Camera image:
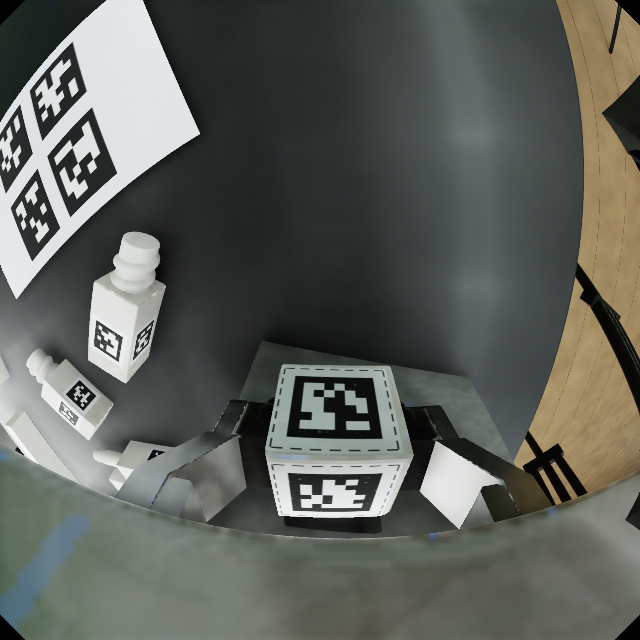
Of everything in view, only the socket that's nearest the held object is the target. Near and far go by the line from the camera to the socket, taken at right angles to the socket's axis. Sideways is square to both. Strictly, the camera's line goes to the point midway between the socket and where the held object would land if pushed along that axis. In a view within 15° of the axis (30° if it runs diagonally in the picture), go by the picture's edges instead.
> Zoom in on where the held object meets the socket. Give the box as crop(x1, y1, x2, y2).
crop(180, 330, 450, 600)
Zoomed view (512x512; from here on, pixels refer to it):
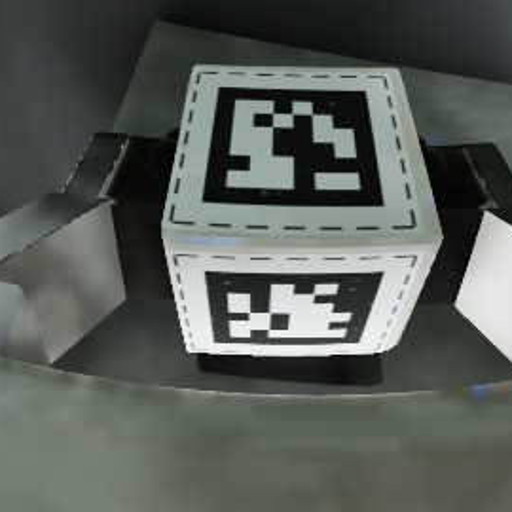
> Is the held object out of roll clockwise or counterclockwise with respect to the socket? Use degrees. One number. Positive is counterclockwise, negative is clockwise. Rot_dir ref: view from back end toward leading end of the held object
2
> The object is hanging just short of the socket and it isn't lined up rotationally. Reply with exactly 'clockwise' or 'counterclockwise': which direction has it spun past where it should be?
counterclockwise
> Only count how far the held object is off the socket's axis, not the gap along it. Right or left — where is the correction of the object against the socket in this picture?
Right
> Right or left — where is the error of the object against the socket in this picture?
Left
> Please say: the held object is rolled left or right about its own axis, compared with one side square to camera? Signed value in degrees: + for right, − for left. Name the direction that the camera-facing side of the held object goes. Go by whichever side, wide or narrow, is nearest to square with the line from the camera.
5
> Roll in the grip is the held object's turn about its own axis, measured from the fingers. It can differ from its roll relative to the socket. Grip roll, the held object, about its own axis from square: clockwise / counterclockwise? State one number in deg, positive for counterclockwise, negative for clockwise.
1
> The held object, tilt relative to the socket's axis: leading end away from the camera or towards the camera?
Away
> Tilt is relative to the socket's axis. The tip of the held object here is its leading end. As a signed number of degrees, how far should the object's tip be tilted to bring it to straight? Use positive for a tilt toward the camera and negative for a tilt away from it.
+6°
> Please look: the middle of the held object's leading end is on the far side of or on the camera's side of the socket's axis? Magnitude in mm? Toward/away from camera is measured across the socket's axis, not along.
Camera's side, 4 mm
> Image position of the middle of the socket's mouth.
(292, 303)
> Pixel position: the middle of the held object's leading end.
(289, 271)
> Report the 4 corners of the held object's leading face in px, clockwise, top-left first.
(201, 195), (373, 197), (396, 353), (183, 353)
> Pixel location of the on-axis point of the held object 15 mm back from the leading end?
(294, 214)
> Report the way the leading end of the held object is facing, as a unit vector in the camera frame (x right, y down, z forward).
[-0.02, 0.87, 0.49]
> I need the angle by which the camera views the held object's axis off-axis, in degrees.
32°
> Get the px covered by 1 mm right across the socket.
5.6
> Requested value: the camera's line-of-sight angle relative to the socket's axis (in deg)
33°
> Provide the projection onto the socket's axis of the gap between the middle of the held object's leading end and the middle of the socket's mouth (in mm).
15 mm
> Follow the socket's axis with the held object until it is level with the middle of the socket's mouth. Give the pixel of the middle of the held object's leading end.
(269, 316)
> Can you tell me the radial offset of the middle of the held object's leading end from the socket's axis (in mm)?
5 mm
